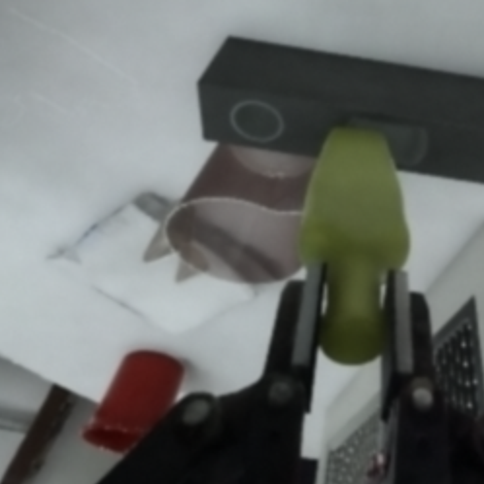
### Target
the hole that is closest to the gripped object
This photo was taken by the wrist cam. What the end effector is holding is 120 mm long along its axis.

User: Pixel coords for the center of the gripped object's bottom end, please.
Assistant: (355, 147)

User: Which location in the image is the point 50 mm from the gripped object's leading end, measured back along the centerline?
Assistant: (355, 202)

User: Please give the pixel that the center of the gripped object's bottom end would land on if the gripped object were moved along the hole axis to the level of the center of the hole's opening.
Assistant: (356, 139)

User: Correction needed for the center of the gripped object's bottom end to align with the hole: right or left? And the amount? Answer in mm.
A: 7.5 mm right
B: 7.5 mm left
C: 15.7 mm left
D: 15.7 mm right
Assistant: D

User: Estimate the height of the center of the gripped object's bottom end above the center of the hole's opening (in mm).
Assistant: 5.9 mm

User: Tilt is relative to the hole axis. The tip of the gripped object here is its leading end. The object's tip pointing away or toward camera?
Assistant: away

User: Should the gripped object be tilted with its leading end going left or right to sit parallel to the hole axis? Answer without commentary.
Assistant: Right

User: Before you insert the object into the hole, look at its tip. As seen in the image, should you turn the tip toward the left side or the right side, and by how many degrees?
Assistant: The right side, 5 degrees

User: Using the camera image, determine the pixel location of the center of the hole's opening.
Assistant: (384, 142)
